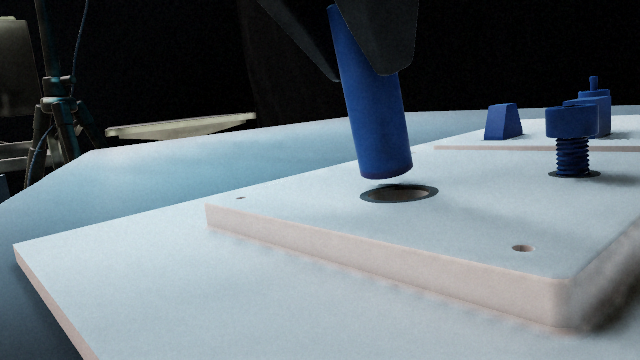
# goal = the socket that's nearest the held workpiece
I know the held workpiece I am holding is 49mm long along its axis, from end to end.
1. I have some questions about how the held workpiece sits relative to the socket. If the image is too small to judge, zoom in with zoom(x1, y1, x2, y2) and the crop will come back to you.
zoom(310, 0, 540, 230)
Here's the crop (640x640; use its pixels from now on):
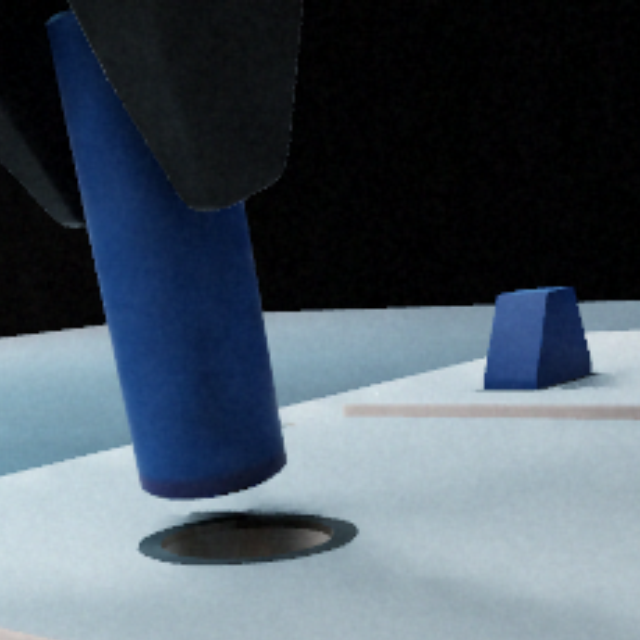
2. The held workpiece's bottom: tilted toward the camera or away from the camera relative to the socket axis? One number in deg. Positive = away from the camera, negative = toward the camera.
7
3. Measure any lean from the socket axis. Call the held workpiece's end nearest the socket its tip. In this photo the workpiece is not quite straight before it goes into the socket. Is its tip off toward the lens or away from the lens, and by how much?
Away from the lens, 7°
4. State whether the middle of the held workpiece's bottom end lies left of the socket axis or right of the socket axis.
Left
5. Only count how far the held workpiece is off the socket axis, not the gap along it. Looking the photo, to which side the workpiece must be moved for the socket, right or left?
Right
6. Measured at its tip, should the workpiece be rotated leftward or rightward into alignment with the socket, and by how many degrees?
Leftward, 5°
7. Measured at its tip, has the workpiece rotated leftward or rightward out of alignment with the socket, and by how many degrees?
Rightward, 5°
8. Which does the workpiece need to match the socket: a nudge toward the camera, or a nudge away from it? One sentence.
It needs a nudge toward the camera.
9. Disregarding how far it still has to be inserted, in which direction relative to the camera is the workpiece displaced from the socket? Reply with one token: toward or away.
away
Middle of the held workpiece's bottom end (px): (213, 475)
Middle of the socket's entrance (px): (246, 537)
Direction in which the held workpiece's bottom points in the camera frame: [0.22, 0.93, 0.29]
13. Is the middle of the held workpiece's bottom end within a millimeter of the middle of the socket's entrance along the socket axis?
No
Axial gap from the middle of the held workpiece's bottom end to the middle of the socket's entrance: 4.6 mm
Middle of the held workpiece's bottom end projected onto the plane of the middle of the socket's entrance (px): (217, 516)
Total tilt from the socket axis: 9°
